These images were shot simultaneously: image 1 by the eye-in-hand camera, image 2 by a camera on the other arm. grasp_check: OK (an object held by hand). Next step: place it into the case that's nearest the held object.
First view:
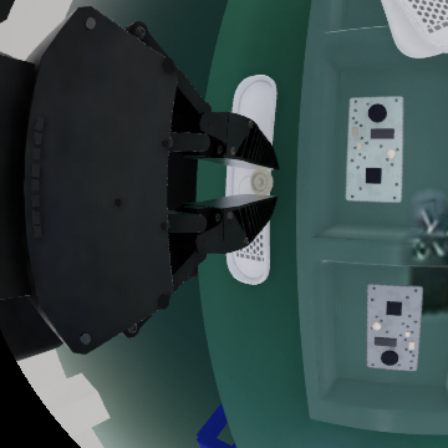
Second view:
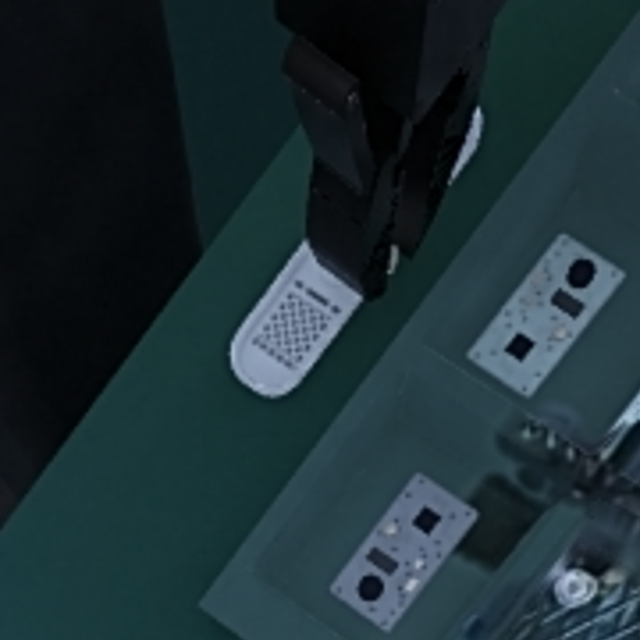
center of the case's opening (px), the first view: (245, 178)
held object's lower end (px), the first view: (261, 182)
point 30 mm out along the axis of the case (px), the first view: (217, 176)
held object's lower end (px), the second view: (376, 259)
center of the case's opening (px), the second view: (353, 240)
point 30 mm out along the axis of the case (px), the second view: (357, 175)
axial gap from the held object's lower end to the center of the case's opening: 0.6 mm
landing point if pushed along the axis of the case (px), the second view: (375, 260)
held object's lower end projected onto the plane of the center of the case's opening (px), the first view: (262, 182)

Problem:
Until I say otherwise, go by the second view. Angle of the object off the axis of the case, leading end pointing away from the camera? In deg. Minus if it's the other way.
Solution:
1

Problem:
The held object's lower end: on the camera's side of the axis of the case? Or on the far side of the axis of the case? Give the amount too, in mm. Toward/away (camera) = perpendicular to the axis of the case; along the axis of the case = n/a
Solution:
9.7 mm to the camera's side

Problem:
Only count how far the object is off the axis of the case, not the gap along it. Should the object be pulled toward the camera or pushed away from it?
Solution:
pushed
